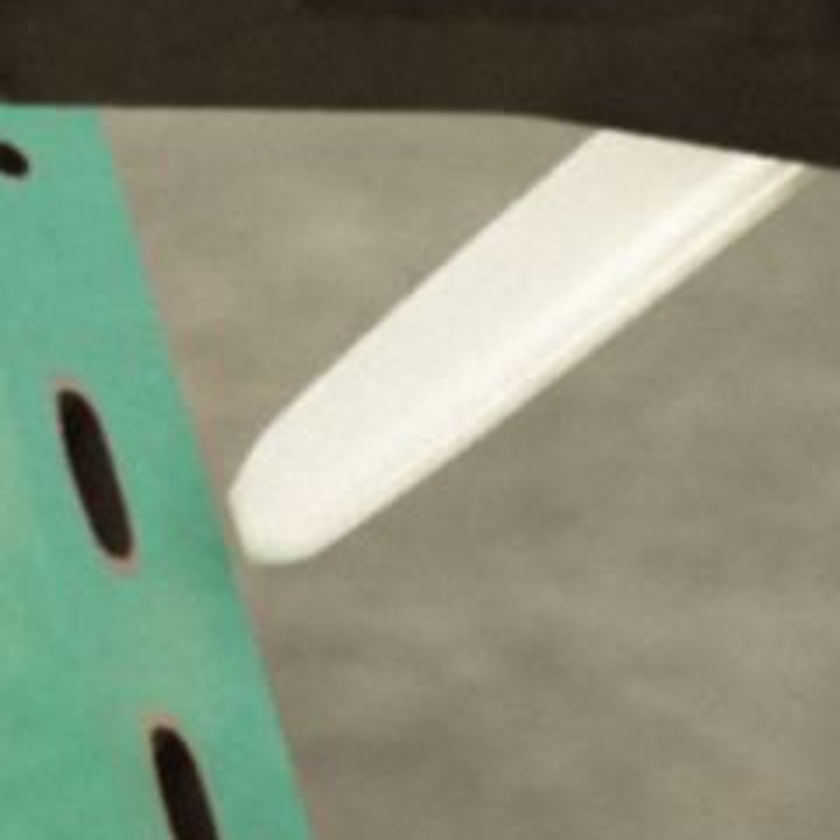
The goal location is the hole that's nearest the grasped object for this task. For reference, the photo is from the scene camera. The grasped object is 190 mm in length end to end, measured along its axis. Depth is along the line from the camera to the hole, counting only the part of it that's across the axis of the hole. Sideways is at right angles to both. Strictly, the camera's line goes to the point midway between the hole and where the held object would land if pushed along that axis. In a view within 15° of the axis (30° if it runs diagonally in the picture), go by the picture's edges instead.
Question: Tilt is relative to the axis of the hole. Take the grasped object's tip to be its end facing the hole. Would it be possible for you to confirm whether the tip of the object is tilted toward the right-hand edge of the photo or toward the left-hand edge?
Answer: It is tilted toward the left-hand edge.
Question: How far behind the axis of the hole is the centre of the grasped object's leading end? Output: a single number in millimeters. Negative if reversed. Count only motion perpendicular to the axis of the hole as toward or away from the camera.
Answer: -0.4
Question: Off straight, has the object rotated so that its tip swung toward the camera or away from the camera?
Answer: Toward the camera
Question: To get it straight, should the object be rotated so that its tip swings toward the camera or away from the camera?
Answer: Away from the camera
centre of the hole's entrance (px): [93, 473]
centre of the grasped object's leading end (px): [238, 531]
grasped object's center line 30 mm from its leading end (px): [580, 257]
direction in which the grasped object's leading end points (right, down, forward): [-0.72, 0.58, 0.37]
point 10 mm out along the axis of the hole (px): [163, 369]
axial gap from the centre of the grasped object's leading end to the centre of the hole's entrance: 2.9 mm
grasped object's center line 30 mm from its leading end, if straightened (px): [458, 211]
